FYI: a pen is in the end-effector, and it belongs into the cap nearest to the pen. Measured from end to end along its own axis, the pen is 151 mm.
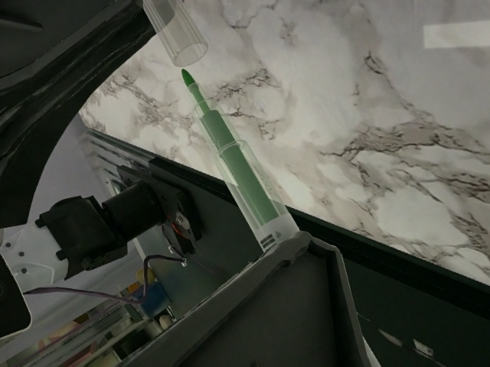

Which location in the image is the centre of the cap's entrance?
(191, 54)

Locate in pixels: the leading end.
(182, 68)

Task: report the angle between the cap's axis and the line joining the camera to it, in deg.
63

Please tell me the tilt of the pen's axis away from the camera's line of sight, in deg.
57

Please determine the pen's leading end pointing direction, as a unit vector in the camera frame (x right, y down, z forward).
[-0.48, -0.84, 0.26]

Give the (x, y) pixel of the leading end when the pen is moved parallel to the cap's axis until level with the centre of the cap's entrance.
(181, 67)

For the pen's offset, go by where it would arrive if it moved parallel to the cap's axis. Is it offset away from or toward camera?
Away

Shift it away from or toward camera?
Toward

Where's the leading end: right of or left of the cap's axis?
left

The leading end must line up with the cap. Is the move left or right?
right

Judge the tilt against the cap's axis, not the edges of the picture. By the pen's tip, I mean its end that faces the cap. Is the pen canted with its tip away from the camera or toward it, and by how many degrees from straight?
Tip away from the camera, 7°
